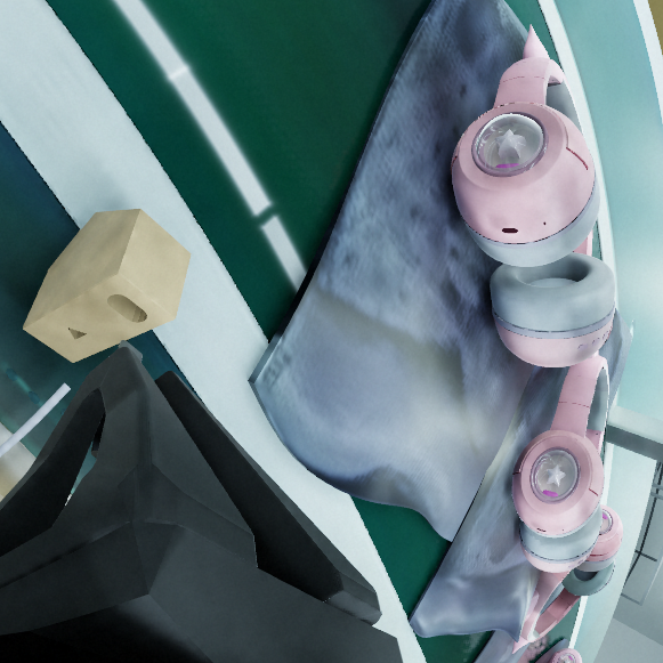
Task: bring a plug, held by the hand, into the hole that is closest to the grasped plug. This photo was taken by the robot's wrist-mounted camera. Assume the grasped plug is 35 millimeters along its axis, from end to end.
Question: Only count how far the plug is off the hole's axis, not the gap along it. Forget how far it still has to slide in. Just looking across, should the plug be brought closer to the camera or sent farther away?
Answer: closer
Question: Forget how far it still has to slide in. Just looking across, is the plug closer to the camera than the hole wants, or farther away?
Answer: farther away
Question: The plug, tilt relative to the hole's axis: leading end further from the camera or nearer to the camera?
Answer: further
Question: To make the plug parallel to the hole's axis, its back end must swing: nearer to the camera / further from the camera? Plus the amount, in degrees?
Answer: further, 7°
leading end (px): (131, 348)
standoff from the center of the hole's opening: 10 mm
